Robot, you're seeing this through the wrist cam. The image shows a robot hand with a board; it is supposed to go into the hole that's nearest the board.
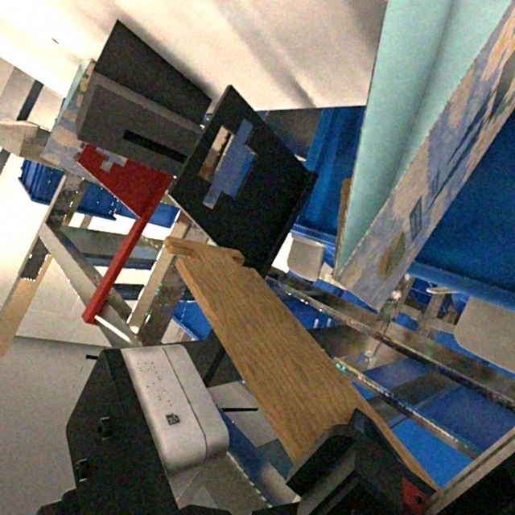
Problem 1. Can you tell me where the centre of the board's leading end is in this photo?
[203, 246]

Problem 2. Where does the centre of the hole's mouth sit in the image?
[157, 147]

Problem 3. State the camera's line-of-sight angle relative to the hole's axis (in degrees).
26 degrees

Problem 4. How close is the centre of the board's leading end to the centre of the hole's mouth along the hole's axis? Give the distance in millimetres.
165.5 mm

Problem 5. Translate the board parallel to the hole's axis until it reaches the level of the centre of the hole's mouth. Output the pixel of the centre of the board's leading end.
[157, 154]

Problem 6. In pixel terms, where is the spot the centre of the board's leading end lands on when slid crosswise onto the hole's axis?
[203, 239]

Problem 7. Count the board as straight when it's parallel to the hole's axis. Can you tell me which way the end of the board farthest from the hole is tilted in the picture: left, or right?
Right

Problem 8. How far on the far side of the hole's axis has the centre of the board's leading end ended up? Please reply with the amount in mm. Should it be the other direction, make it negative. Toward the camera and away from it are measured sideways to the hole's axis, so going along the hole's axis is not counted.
6.6

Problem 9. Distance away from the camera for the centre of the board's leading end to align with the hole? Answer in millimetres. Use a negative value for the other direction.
-6.6

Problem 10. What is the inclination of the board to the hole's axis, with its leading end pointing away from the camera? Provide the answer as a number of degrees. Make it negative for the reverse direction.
1

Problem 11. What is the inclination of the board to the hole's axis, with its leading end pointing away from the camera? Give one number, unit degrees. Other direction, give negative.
1
